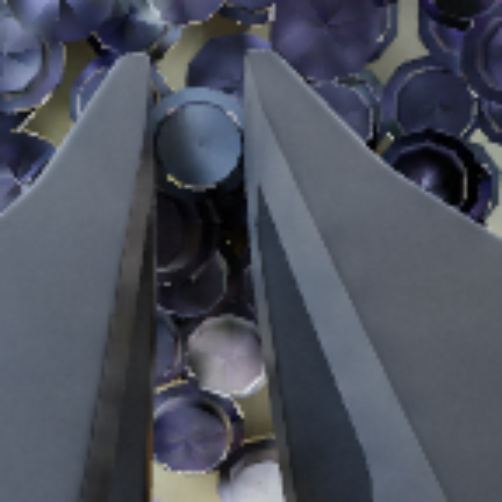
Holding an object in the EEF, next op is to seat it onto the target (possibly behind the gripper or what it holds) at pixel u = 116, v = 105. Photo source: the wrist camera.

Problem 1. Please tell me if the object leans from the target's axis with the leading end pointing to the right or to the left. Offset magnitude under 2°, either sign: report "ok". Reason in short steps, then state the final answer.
Leading end at [197, 144]
10 mm back along its center line: [201, 146]
If it were straight, that would be at [190, 151]
The difference has a component of 10.3 px to the right
At about 9.66 px/mm, that's 10.3 / 9.66 = 1.1 mm
Its back end leans asin(1.1 / 10) = 6° that way, so its leading end points to the left
Answer: Left

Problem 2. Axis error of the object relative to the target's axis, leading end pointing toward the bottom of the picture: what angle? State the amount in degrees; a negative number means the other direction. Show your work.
Leading end at [197, 144]
10 mm back along its center line: [201, 146]
If it were straight, that would be at [190, 151]
The difference has a component of 5.6 px toward the top of the picture
At about 9.38 px/mm, that's 5.6 / 9.38 = 0.6 mm
Its back end leans asin(0.6 / 10) = 3° that way, so its leading end points toward the bottom of the picture
Answer: 3

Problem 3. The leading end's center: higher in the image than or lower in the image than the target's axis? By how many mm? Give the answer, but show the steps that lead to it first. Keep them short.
Leading end at [197, 144], target at [116, 105]
Gap along the axis ≈ 6.2 mm
Pushed straight on, it lands at [201, 139]
Its miss has a component of 32.6 px toward the bottom of the picture
Scale that way ≈ 8.22 px/mm
Offset = 32.6 / 8.22 = 4.0 mm
Answer: Lower, 4.0 mm

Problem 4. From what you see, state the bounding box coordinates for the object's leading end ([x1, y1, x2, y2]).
[139, 87, 255, 200]

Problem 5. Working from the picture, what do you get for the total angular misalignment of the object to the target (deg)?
7°
